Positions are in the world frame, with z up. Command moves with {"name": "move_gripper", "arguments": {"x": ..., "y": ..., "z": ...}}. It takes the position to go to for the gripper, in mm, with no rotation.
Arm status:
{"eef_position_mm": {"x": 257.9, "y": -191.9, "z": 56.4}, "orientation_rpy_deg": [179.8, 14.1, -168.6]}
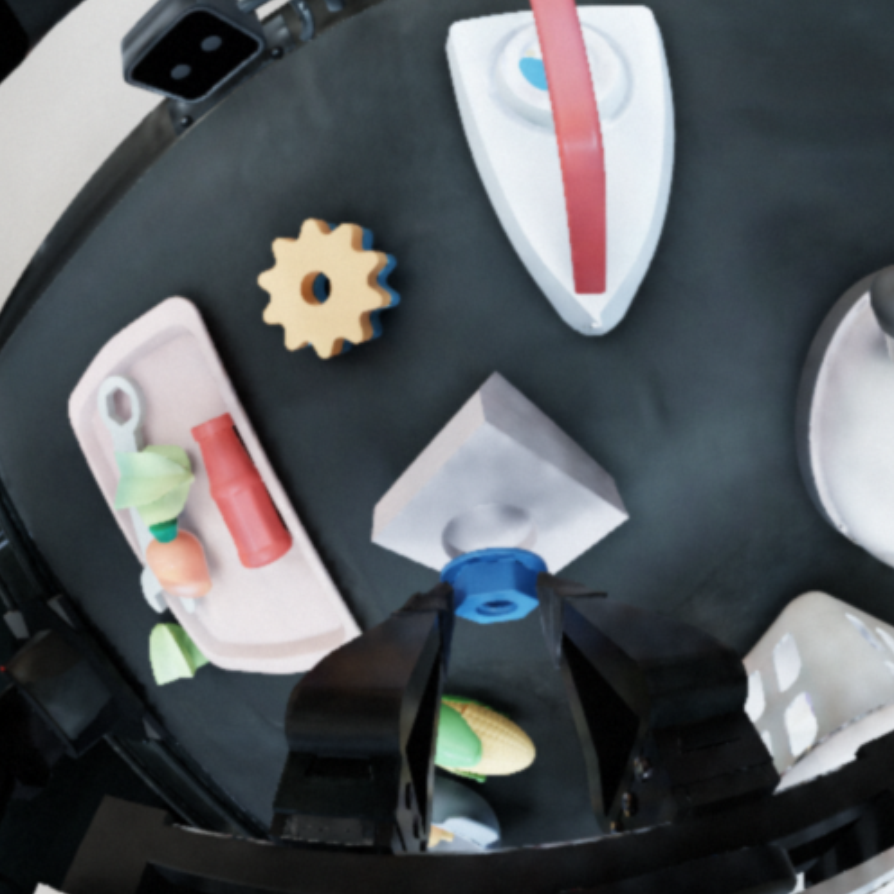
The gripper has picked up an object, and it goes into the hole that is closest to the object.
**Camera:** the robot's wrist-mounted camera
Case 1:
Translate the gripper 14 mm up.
{"name": "move_gripper", "arguments": {"x": 257.9, "y": -191.9, "z": 70.4}}
